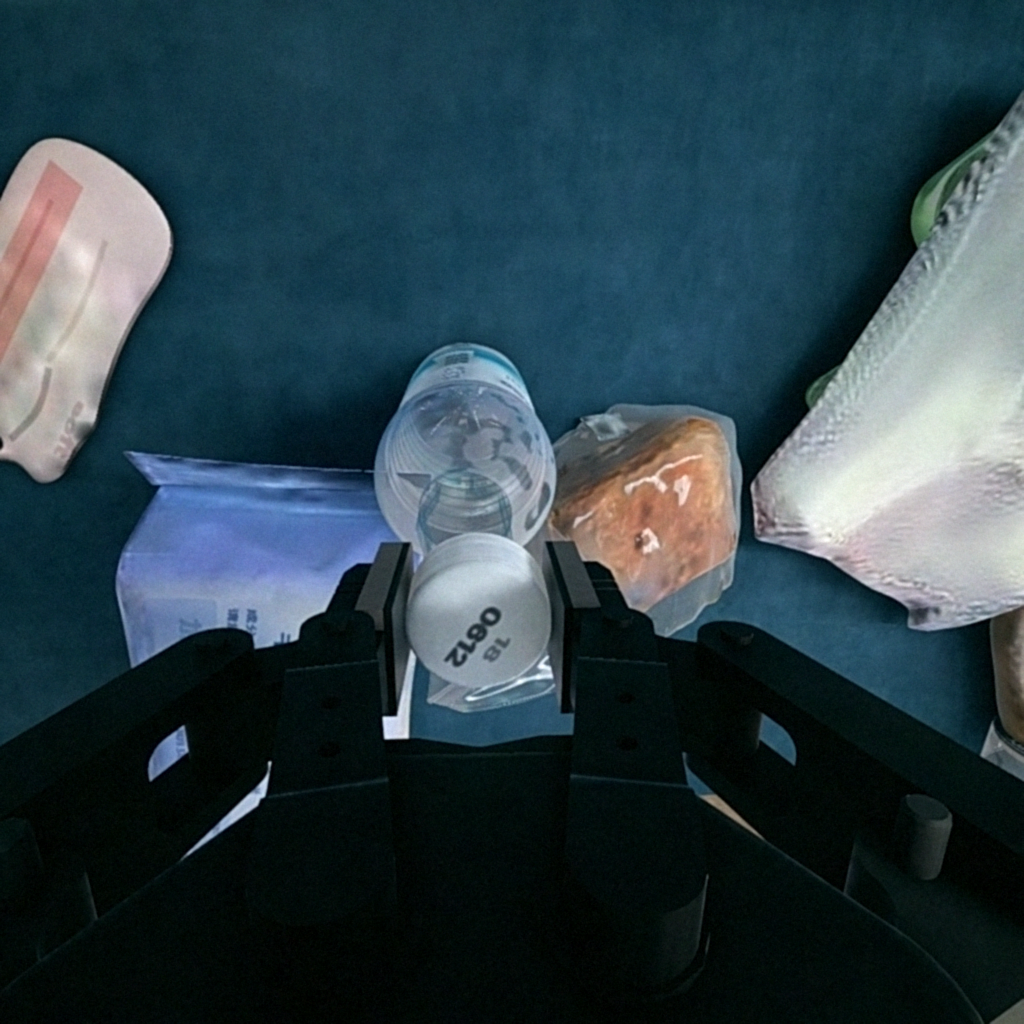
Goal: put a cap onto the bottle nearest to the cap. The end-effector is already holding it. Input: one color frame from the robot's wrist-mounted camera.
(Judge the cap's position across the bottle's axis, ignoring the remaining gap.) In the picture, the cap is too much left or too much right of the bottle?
Too much right

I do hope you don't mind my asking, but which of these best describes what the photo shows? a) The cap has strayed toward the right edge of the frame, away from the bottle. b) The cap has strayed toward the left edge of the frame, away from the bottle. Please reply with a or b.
a

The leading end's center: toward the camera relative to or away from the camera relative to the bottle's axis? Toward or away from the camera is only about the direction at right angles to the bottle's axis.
away

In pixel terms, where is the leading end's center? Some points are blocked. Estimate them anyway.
(478, 592)

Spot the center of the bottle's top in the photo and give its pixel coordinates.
(464, 535)

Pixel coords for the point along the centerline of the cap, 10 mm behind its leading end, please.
(478, 614)

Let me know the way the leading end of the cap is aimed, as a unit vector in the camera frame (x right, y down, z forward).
[-0.05, -0.36, 0.93]

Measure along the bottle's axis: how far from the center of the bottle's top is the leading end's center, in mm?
23 mm

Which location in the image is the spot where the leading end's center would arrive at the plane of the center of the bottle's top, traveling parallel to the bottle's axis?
(477, 549)

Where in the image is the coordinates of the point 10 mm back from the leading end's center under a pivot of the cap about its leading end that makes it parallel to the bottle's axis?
(478, 614)
